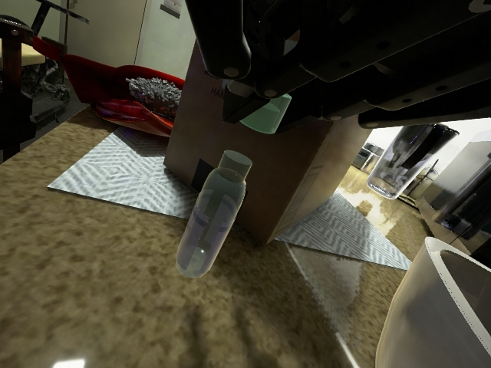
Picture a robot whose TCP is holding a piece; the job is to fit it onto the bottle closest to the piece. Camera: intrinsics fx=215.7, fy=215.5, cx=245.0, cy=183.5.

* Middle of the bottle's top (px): (238, 157)
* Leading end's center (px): (255, 123)
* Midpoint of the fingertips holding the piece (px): (253, 110)
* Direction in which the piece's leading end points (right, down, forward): [-0.36, 0.78, 0.51]
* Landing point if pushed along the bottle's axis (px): (240, 158)
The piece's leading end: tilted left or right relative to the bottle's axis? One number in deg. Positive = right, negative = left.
2
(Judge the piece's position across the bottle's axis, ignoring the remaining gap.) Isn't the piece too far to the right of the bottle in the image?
Yes
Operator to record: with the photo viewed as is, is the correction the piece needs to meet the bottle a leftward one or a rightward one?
Leftward
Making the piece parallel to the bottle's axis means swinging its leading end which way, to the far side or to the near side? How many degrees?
Near side, 8°
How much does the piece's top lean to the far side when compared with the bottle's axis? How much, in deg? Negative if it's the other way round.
-8
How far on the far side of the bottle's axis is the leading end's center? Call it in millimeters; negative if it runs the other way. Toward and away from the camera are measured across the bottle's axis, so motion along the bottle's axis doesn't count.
-1.1
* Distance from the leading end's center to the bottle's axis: 1.7 mm
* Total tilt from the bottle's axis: 8°
